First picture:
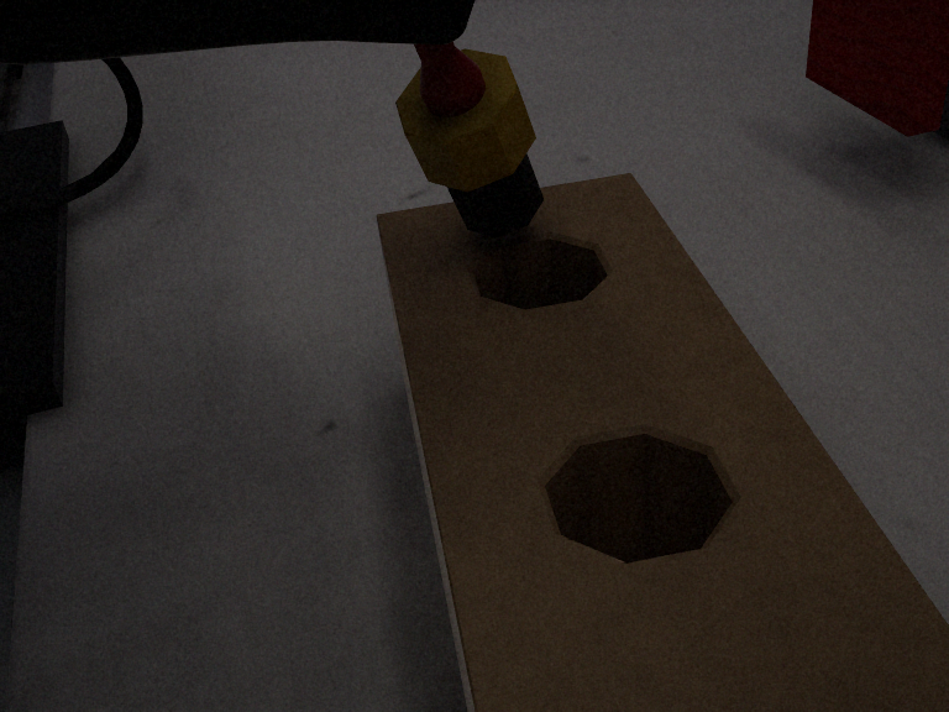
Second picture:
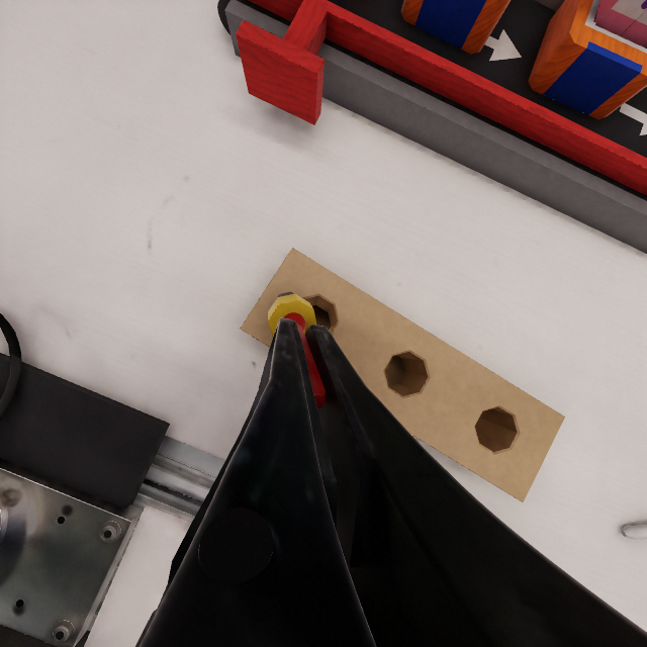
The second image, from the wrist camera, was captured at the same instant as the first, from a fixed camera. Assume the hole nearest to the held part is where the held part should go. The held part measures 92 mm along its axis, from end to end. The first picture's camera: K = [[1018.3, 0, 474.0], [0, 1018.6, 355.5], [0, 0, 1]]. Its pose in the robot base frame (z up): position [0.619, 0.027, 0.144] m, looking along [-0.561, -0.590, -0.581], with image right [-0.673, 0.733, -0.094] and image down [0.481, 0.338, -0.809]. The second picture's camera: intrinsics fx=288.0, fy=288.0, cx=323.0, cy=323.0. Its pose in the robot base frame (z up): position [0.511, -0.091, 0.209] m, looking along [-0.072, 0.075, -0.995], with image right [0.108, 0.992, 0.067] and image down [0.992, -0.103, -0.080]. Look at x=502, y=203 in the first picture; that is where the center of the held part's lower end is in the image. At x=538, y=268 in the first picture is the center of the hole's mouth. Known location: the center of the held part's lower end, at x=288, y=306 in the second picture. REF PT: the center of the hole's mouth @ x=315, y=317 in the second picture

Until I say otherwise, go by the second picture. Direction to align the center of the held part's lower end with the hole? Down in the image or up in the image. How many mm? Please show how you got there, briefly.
Lower end at x=288, y=306, hole at x=315, y=317
Gap along the axis ≈ 6.5 mm
Pushed straight in, it lands at x=288, y=308
Its miss has a component of 9.1 px up in the image
Scale that way ≈ 1.73 px/mm
Offset = 9.1 / 1.73 = 5.3 mm
=> Down, 5.3 mm

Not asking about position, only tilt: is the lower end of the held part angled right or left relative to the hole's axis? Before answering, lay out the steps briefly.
Lower end at x=288, y=306
50 mm back along its center line: x=298, y=340
If it were straight, that would be at x=280, y=288
The difference has a component of 17.2 px right
At about 2.63 px/mm, that's 17.2 / 2.63 = 6.5 mm
Its back end leans asin(6.5 / 50) = 7° that way, so its lower end points left
=> Left

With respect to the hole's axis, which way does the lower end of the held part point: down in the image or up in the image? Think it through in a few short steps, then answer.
Lower end at x=288, y=306
50 mm back along its center line: x=298, y=340
If it were straight, that would be at x=280, y=288
The difference has a component of 50.7 px down in the image
At about 2.6 px/mm, that's 50.7 / 2.6 = 19.5 mm
Its back end leans asin(19.5 / 50) = 23° that way, so its lower end points up in the image
=> Up

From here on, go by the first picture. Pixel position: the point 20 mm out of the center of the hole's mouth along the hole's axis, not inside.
x=532, y=171

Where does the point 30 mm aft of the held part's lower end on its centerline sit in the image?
x=455, y=93

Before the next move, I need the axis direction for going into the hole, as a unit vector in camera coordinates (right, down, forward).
[0.09, 0.81, 0.58]

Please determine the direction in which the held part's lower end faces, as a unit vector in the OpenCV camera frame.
[0.29, 0.51, 0.81]

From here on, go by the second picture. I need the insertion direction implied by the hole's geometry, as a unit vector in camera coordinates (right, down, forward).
[-0.07, 0.08, 0.99]

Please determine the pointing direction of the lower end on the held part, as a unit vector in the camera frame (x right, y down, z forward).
[-0.19, -0.32, 0.93]

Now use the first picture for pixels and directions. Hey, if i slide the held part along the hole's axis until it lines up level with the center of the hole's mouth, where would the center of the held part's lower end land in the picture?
x=504, y=232

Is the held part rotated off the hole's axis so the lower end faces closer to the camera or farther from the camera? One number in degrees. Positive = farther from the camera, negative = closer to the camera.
+21

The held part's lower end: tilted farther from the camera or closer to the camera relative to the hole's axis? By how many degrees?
Farther, 21°
